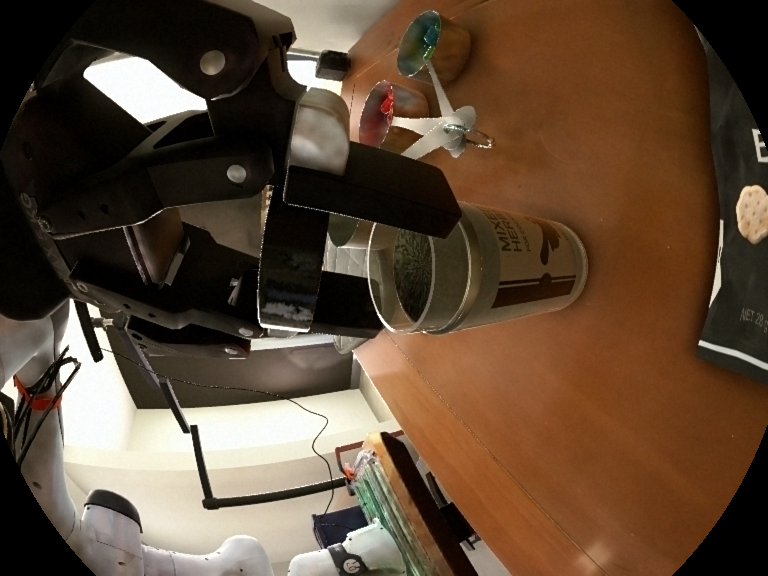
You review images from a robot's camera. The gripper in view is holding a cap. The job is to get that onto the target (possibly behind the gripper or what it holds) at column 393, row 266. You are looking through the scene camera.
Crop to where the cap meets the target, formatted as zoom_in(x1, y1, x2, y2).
zoom_in(160, 70, 500, 410)
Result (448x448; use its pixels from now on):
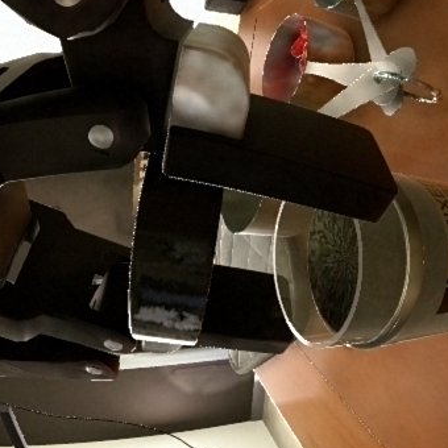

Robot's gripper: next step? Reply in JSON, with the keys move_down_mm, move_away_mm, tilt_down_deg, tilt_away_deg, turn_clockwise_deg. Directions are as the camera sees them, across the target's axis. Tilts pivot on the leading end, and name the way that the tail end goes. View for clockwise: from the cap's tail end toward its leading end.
{"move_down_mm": 5.2, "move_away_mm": -2.3, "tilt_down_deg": 9, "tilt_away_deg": -8, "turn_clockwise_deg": 0}

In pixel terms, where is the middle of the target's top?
(308, 258)

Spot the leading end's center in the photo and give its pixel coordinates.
(205, 235)

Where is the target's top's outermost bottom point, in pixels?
(307, 346)

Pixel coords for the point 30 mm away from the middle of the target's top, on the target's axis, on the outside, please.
(171, 261)

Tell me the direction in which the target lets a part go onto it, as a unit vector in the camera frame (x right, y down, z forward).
[0.89, -0.05, 0.44]

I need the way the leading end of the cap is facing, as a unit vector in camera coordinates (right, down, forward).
[0.94, 0.11, 0.33]

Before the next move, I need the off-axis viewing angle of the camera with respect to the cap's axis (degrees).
85°

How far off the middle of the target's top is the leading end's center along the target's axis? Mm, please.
23 mm

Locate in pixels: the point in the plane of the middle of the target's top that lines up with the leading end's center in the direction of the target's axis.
(303, 235)

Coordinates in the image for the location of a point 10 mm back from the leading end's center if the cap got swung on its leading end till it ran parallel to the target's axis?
(157, 235)
